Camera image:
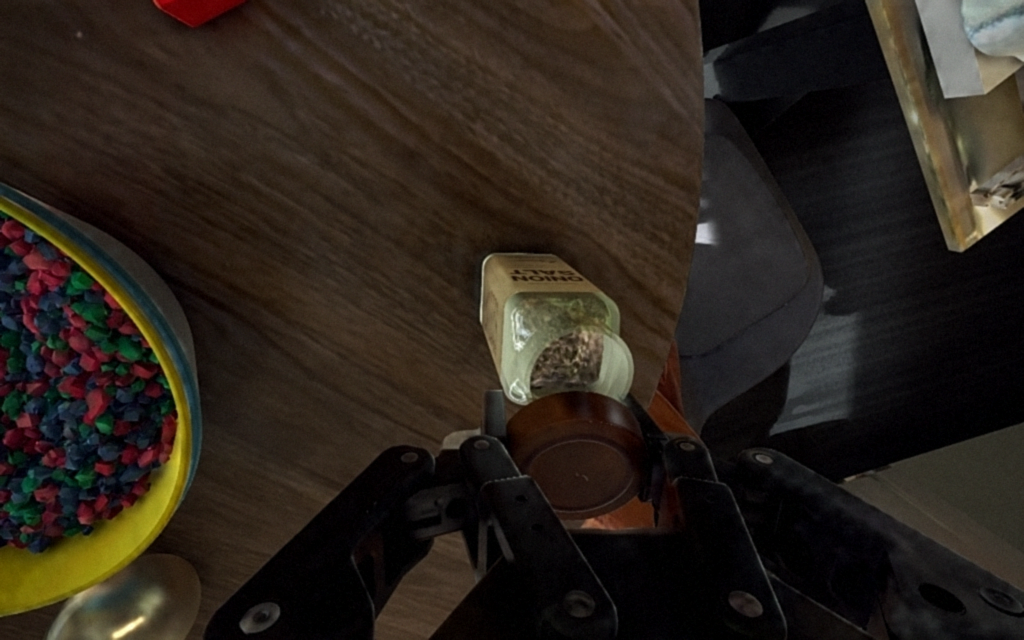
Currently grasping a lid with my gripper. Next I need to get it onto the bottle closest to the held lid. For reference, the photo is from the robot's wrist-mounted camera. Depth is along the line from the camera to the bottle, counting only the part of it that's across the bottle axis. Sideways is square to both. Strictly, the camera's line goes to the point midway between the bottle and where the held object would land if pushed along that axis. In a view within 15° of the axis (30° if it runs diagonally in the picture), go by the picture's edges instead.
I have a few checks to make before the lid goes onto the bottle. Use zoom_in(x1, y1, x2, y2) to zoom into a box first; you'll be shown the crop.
zoom_in(410, 320, 680, 590)
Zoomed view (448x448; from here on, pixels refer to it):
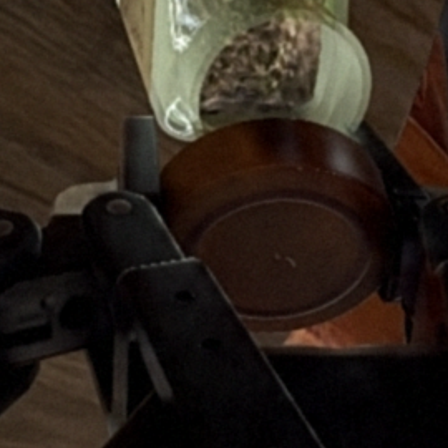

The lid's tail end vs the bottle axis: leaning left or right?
Left

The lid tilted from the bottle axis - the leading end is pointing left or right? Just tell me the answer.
Right

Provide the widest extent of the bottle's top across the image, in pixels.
191

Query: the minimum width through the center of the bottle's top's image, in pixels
159

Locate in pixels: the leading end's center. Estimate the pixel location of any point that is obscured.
(266, 206)

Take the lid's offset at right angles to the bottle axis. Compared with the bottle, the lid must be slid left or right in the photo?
Right

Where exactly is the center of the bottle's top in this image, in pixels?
(281, 97)

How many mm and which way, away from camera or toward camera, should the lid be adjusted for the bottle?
10.5 mm toward the camera.

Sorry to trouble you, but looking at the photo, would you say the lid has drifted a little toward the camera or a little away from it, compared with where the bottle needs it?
away

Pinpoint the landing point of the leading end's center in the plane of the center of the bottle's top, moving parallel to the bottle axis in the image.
(246, 167)

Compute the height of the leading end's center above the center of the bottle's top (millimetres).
13.7

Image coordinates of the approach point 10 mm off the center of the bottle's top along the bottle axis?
(298, 122)

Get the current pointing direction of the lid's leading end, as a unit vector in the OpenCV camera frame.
[-0.04, -0.53, 0.85]

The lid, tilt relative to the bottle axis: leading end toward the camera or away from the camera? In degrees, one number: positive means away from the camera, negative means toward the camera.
-6

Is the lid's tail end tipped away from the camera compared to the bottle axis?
Yes
